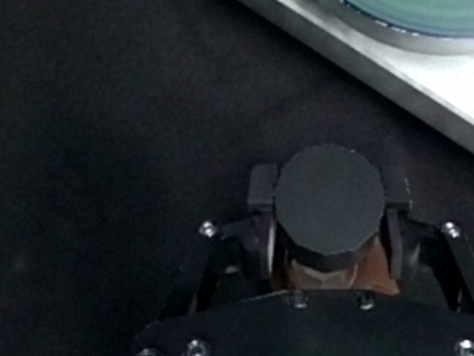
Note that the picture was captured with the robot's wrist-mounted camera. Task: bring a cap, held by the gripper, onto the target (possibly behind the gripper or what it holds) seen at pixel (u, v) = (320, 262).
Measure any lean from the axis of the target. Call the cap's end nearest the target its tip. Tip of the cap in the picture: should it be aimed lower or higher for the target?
higher

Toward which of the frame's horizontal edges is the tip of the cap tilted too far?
Toward the bottom edge

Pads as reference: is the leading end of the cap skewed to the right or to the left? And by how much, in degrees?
0°

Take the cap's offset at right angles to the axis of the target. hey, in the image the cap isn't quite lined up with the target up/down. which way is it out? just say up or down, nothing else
up

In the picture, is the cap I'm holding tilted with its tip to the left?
Yes

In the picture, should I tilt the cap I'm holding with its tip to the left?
No

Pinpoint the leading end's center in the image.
(327, 219)

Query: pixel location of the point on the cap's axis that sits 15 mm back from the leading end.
(328, 203)

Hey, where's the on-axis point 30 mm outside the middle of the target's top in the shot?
(317, 275)

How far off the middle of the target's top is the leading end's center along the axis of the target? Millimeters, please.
Can't tell exactly from nearly end-on: probably 8 to 30 mm. A side view would settle it.

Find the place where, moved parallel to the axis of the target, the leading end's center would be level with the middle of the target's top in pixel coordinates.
(328, 217)

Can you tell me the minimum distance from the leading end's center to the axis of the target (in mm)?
15.4 mm
